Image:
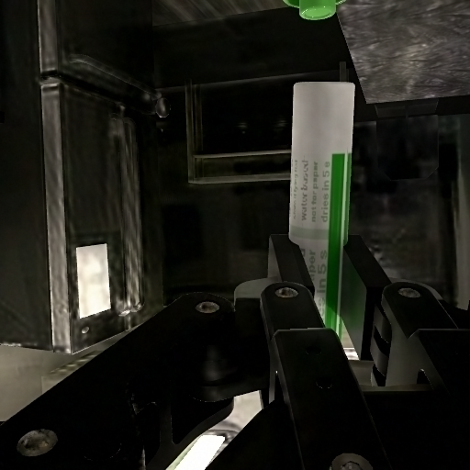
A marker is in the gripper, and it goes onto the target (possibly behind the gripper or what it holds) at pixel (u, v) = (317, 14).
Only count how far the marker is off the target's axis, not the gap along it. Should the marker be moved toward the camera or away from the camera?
toward the camera

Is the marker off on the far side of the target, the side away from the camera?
Yes

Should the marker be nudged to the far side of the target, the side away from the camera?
No

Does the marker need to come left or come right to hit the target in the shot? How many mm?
Left, 1 mm

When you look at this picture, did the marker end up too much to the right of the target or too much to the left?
right

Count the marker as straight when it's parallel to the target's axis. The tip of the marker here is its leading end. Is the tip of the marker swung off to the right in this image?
Yes.

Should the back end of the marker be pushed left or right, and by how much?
Right, 4°

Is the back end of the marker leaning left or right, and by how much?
Left, 4°

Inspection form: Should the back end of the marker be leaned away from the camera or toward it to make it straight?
The back end should be leaned 10° toward the camera.
